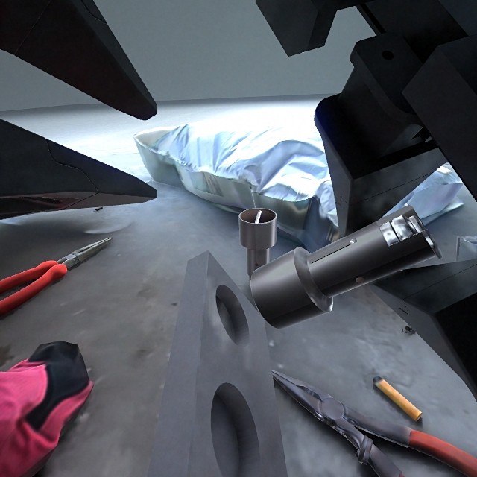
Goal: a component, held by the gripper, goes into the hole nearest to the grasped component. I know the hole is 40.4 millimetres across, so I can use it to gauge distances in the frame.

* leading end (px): (270, 297)
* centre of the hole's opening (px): (233, 314)
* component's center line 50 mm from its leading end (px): (346, 263)
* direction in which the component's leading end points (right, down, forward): [-0.74, 0.46, 0.50]
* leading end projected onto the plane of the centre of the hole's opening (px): (235, 313)
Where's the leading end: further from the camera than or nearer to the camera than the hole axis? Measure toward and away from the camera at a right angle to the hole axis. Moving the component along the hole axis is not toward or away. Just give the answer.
further
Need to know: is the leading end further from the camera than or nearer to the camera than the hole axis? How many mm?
further, 4 mm
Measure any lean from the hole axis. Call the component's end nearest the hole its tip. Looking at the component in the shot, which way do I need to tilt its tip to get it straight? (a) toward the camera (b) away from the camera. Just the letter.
a
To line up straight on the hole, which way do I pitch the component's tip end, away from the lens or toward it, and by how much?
Toward the lens, 16°
